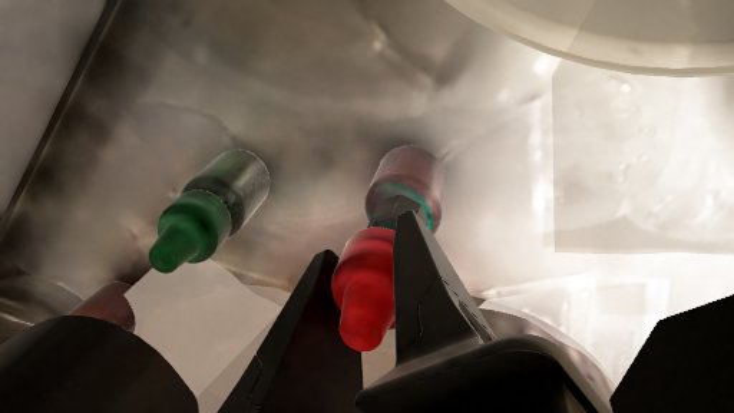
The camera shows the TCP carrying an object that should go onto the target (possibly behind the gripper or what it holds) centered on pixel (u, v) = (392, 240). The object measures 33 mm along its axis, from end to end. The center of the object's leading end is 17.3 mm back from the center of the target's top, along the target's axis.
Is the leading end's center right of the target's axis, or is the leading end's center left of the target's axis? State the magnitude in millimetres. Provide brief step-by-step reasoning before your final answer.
Leading end at (383, 263), target at (392, 240)
Gap along the axis ≈ 17.3 mm
Pushed straight on, it lands at (394, 234)
Its miss has a component of 0.3 px right
Scale that way ≈ 3.58 px/mm
Offset = 0.3 / 3.58 = 0.1 mm
Answer: Right, 0.1 mm
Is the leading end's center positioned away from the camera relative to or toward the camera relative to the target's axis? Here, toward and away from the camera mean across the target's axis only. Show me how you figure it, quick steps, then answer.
Leading end at (383, 263), target at (392, 240)
Gap along the axis ≈ 17.3 mm
Pushed straight on, it lands at (394, 234)
Its miss has a component of 6.2 px toward the camera
Scale that way ≈ 3.18 px/mm
Offset = 6.2 / 3.18 = 1.9 mm
Answer: Toward
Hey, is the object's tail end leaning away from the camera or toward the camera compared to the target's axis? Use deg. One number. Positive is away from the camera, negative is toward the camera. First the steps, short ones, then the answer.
If it were straight, the object would be seen about 30° from end-on
It's seen about 30° from end-on
Its tail end leans 30 - 30 = 0°
Answer: 0
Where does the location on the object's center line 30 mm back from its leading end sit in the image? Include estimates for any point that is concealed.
(358, 328)
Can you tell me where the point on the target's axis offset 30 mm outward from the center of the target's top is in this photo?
(371, 294)
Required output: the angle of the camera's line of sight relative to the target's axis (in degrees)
28°
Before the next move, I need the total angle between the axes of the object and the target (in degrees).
1°
